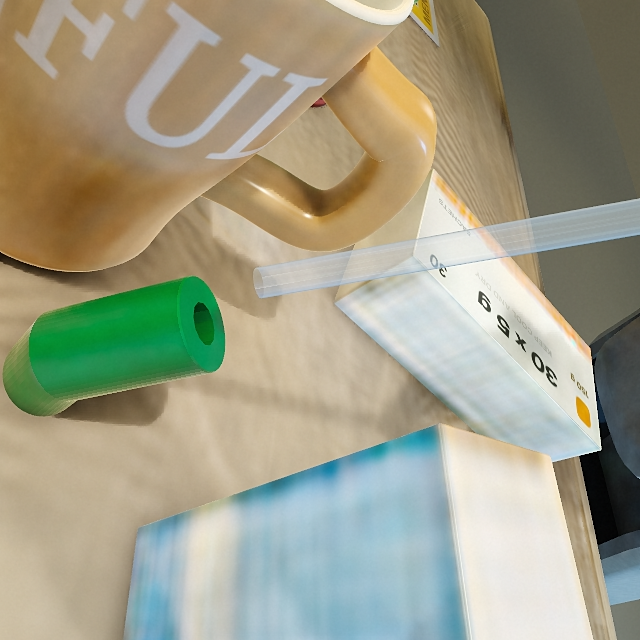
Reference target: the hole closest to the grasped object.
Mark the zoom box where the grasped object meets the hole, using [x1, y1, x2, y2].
[150, 190, 390, 430]
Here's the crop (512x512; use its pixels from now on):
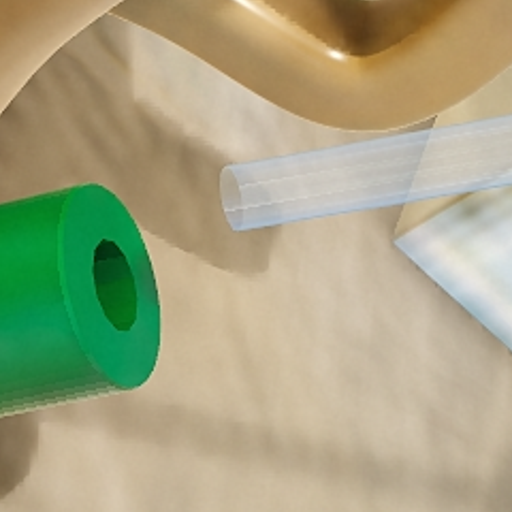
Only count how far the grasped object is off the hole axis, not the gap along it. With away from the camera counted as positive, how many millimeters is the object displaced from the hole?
-1.6 mm
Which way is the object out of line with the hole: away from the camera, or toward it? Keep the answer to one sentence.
It is out of line toward the camera.
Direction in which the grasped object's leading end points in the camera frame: [-0.97, 0.15, 0.21]
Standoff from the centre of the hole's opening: 1.79 cm
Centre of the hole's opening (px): (115, 285)
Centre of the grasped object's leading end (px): (231, 198)
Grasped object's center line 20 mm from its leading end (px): (393, 170)
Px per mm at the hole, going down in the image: 8.0
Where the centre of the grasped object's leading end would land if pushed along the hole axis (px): (96, 230)
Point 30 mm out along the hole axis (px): (344, 234)
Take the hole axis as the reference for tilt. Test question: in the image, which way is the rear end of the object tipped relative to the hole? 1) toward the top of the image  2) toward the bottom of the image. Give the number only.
2
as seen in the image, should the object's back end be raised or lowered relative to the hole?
it should be raised.
